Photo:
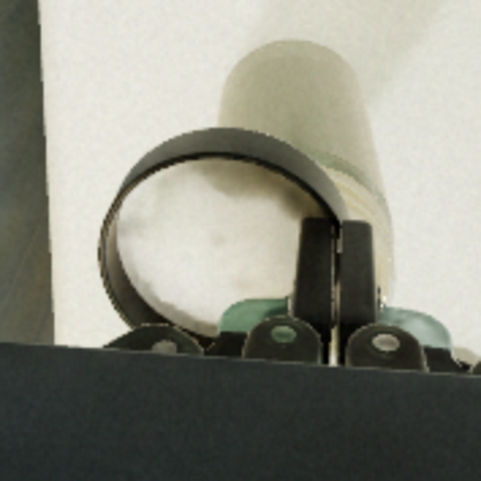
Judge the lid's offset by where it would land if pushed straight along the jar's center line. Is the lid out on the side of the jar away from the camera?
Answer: No
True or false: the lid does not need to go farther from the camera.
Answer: False
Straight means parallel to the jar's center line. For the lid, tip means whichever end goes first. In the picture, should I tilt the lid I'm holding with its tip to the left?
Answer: Yes
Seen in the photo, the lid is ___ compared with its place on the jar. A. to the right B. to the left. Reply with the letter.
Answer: B
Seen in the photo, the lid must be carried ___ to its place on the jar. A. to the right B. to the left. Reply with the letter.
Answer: A
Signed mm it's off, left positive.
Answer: 14.7 mm
